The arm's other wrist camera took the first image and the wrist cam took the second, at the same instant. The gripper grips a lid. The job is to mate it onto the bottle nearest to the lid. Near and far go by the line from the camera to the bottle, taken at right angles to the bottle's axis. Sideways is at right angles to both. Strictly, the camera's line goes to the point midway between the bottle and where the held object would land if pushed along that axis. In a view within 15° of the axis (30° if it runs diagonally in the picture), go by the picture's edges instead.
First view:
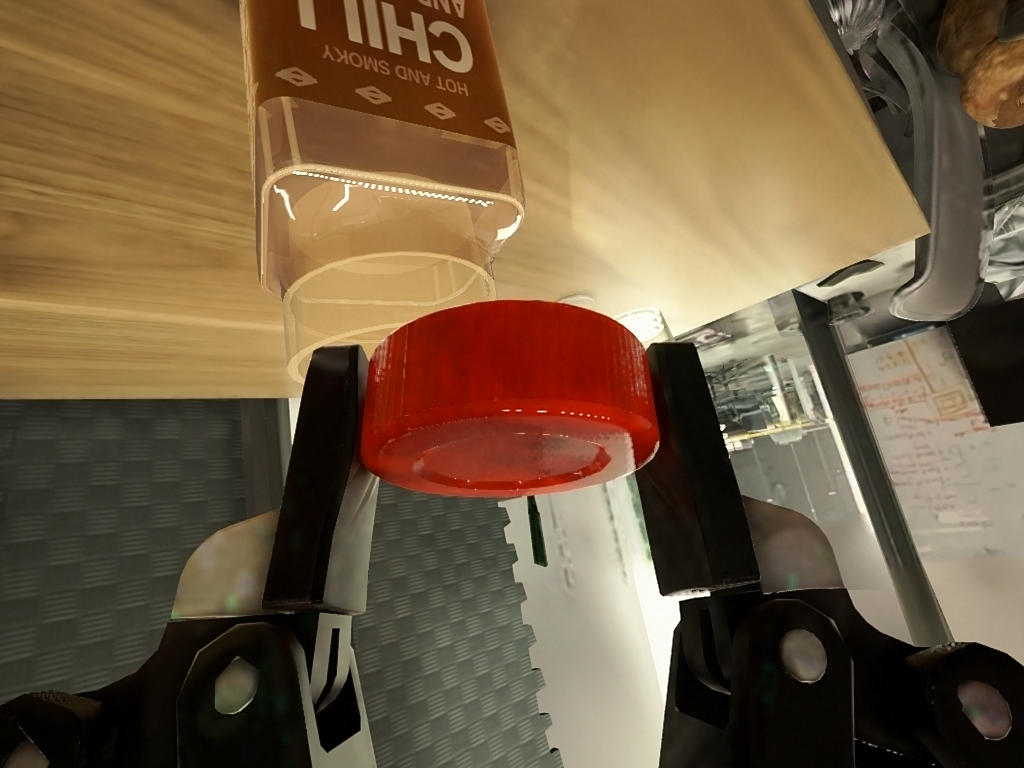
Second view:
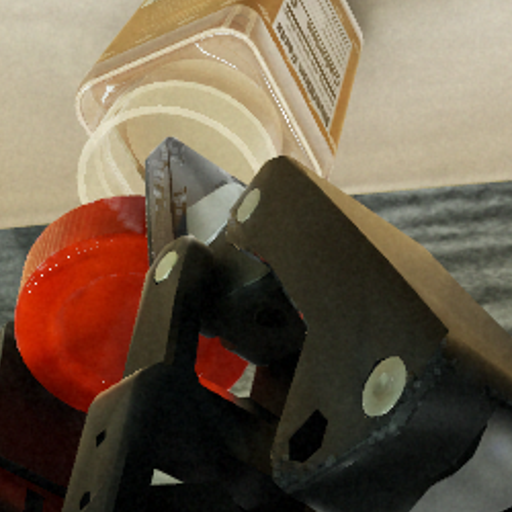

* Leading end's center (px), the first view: [508, 378]
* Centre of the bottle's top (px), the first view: [403, 363]
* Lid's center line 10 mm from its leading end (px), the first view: [511, 437]
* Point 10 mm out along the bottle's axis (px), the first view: [411, 418]
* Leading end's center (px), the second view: [137, 291]
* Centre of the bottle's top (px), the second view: [171, 195]
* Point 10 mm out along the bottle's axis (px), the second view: [157, 223]
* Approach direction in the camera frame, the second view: [0.30, -0.55, 0.78]
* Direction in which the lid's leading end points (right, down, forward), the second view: [0.06, -0.57, 0.82]
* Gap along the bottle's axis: 0.0076 m
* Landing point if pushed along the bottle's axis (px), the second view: [148, 269]
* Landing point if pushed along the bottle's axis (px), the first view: [499, 334]

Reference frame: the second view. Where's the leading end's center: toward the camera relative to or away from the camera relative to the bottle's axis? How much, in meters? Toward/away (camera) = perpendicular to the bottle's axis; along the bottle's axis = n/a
Away, 0.0180 m

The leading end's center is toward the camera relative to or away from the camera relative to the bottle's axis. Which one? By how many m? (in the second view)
Away, 0.0180 m

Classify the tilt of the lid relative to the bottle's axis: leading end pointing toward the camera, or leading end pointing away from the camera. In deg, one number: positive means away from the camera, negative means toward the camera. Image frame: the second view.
+6

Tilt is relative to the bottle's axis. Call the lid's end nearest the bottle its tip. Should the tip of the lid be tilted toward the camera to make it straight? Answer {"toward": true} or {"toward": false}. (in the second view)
{"toward": true}

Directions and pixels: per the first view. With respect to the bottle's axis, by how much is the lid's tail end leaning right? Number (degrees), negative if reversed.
-9

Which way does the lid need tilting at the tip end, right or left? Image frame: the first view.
Left
